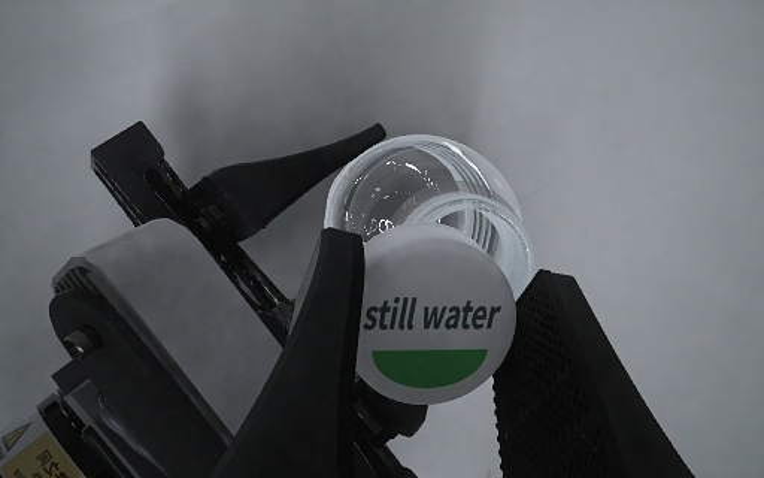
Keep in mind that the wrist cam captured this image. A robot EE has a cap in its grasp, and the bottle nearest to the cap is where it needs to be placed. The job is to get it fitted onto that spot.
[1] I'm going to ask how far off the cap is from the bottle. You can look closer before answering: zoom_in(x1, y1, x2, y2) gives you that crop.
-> zoom_in(190, 58, 610, 478)
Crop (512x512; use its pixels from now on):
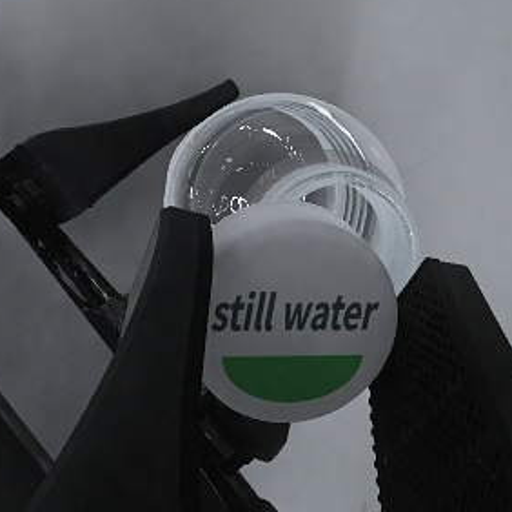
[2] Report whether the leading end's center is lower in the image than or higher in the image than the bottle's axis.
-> Lower
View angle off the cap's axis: 23°
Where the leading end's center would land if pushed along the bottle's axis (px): [275, 293]
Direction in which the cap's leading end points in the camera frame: [-0.15, -0.25, 0.96]
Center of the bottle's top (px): [342, 252]
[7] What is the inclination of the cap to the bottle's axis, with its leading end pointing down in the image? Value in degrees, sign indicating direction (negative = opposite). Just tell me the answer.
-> -9
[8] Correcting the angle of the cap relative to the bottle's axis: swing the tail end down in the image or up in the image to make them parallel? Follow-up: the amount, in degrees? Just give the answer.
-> Up, 9°
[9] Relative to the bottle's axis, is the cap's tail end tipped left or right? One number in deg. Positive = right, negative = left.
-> 5
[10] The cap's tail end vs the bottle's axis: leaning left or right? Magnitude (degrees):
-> Right, 5°
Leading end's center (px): [278, 298]
